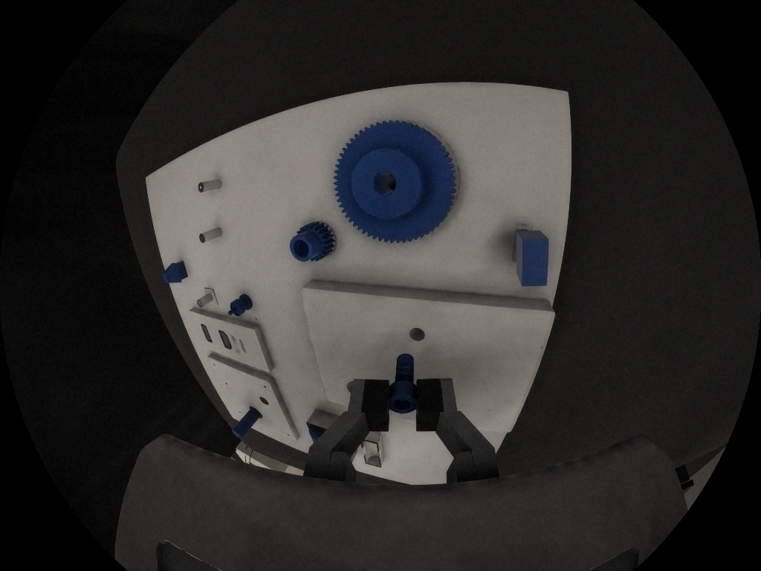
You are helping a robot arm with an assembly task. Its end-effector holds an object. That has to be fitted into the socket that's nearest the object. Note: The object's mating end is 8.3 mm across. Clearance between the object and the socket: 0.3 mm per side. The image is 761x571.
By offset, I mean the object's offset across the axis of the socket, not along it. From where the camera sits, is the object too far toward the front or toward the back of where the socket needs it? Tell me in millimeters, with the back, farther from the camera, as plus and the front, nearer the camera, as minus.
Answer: -3 mm

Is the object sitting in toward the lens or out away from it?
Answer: in

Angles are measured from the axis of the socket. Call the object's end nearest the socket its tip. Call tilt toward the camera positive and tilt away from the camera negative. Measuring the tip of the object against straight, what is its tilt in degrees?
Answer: -3°

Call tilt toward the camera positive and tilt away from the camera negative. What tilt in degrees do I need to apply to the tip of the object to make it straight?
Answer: +3°

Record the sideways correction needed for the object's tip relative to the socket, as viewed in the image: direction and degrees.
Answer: Right, 11°

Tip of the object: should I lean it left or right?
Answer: Right.

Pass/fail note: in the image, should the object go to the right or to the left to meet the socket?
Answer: To the right

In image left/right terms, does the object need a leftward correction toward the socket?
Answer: No
